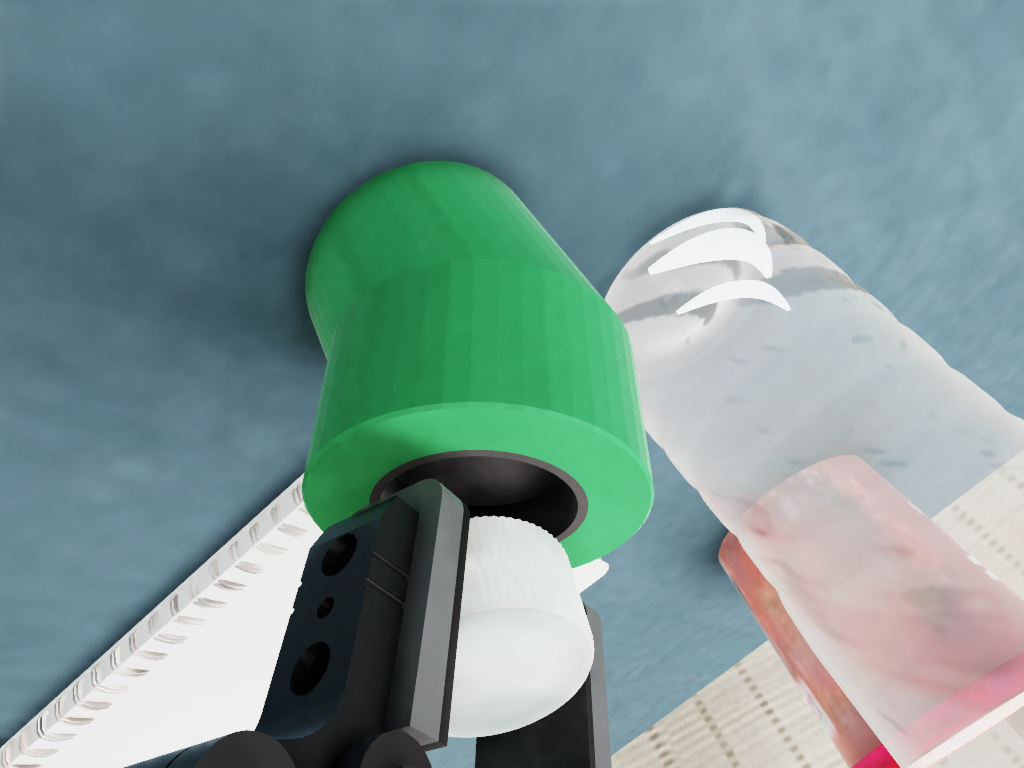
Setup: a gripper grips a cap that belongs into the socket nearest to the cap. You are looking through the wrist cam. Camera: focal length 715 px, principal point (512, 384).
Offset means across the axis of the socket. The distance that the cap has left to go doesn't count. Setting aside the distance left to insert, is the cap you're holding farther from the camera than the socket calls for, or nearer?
Farther
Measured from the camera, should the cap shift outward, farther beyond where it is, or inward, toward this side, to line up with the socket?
Inward
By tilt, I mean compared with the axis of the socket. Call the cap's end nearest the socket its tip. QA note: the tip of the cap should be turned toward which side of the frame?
Right
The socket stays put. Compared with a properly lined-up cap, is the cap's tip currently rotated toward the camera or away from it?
The tip is rotated 17.4° away from the camera.
